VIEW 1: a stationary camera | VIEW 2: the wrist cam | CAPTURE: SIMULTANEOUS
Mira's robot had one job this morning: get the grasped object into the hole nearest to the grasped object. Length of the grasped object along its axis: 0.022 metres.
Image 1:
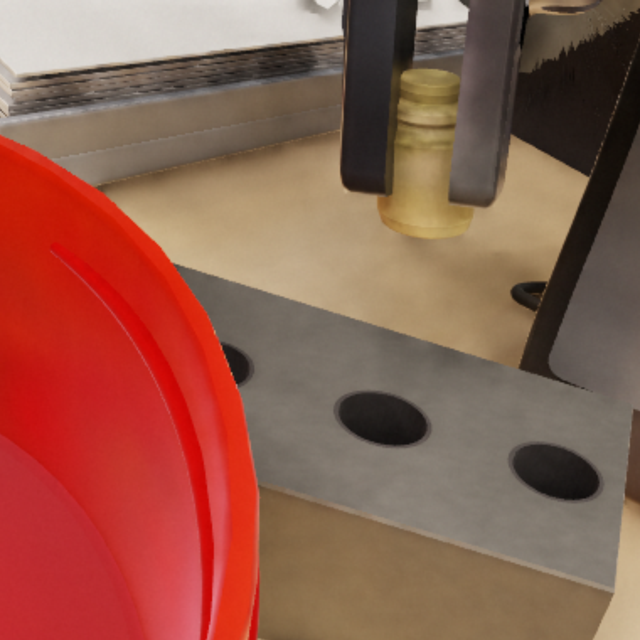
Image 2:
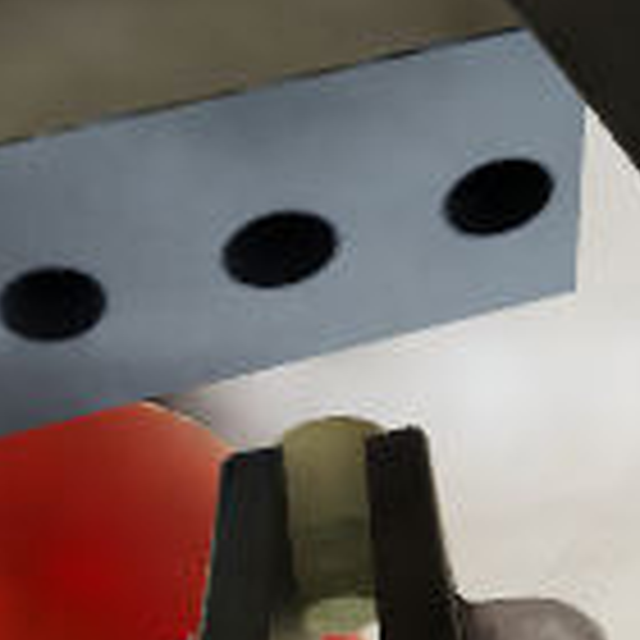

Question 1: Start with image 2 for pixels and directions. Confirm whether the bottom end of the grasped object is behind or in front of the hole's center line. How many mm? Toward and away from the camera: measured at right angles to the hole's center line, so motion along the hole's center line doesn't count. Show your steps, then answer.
Image 2: leading end at (332, 445), hole at (280, 250)
Image 1: leading end at (425, 223), hole at (383, 418)
Let g be the gap along the axis, d the offset away from image 2's camera, and s the offset to the right in image 2
s ≈ -0.6 mm
In image 2 it looks 22.7 mm out along the axis: 0.7 g + 0.71 d = 22.7
In image 1 it looks 30.1 mm out along the axis: 0.79 g - 0.62 d - 0.04 s = 30.1
Solving: g = 35.6 mm, d = -3.1 mm
Answer: 3.1 mm in front

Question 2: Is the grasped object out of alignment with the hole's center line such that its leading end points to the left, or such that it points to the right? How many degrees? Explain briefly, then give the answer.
Leading end at (332, 445)
20 mm back along its center line: (342, 600)
If it were straight, that would be at (377, 597)
The difference has a component of 34.0 px to the left
At about 9.84 px/mm, that's 34.0 / 9.84 = 3.5 mm
Its rear end leans asin(3.5 / 20) = 10° that way, so its leading end points to the right
Answer: 10° right

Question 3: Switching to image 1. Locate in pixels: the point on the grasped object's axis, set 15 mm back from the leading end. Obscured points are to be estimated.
(429, 125)

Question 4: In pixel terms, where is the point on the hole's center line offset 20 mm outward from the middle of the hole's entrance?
(405, 320)

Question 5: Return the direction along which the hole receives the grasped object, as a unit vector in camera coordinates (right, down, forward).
[-0.25, 0.78, 0.58]

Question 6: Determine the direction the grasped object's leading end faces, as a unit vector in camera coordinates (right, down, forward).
[-0.08, 0.83, 0.54]

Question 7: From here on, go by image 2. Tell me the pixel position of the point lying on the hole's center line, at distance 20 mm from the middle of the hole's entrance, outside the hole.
(313, 360)

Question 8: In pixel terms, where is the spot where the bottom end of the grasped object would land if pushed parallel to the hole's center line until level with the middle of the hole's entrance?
(271, 235)

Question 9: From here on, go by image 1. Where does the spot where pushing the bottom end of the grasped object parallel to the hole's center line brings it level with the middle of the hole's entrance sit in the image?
(383, 406)

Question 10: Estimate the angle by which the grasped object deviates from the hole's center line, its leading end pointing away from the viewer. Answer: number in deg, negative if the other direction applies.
-3

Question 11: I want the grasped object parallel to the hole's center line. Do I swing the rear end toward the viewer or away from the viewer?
toward
